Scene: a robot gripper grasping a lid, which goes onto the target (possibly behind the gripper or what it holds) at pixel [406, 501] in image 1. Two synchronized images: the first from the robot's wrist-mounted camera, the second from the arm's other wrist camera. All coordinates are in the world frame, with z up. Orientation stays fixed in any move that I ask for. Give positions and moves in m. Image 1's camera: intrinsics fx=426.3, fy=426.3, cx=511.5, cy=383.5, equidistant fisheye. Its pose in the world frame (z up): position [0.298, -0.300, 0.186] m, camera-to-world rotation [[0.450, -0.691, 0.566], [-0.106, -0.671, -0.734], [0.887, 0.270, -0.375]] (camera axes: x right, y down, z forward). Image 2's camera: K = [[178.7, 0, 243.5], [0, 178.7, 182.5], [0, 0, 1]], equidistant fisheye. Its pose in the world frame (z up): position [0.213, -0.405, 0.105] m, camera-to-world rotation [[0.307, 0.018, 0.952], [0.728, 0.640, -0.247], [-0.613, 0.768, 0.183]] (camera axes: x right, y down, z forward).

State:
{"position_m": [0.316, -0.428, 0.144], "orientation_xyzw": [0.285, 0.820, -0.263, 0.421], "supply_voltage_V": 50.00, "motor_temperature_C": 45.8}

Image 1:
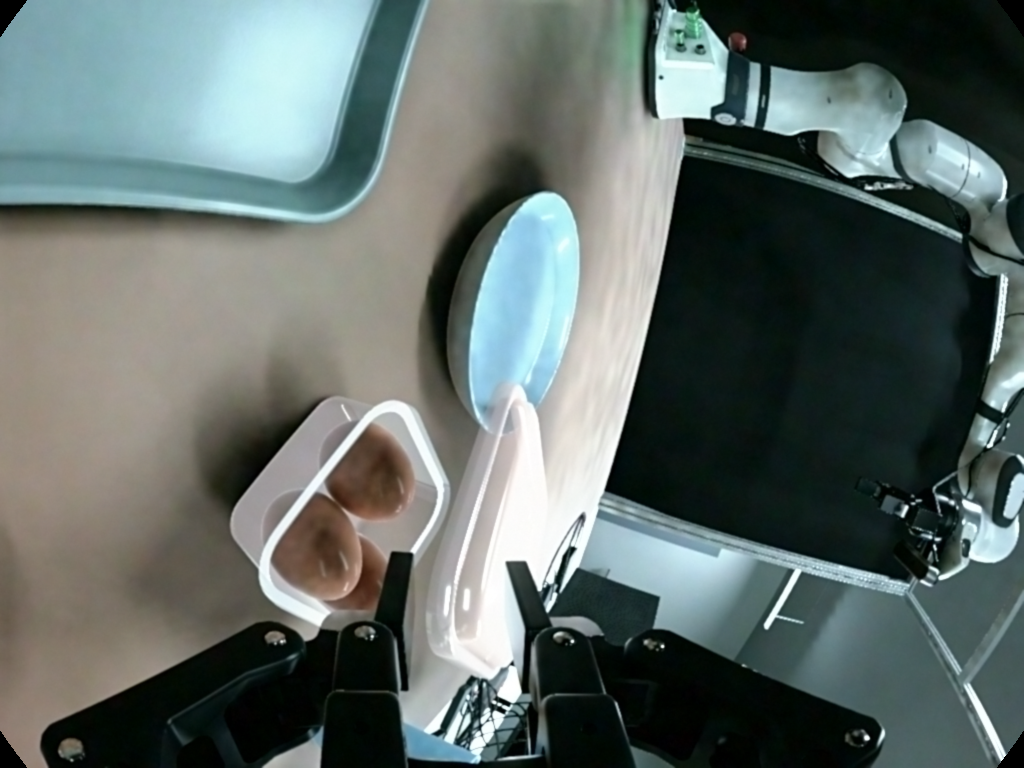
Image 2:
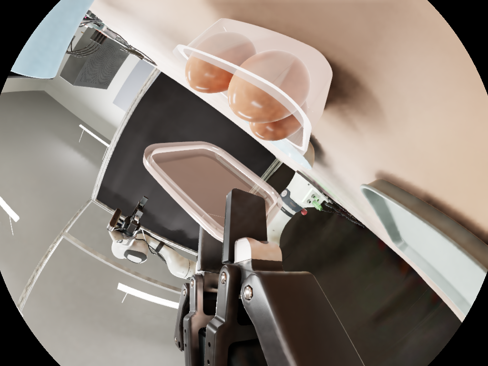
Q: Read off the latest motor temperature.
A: 45.8 C
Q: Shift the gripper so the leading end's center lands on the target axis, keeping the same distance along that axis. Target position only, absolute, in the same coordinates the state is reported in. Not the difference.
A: [0.316, -0.426, 0.144]
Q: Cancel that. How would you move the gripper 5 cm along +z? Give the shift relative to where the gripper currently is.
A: [0.000, 0.000, 0.050]
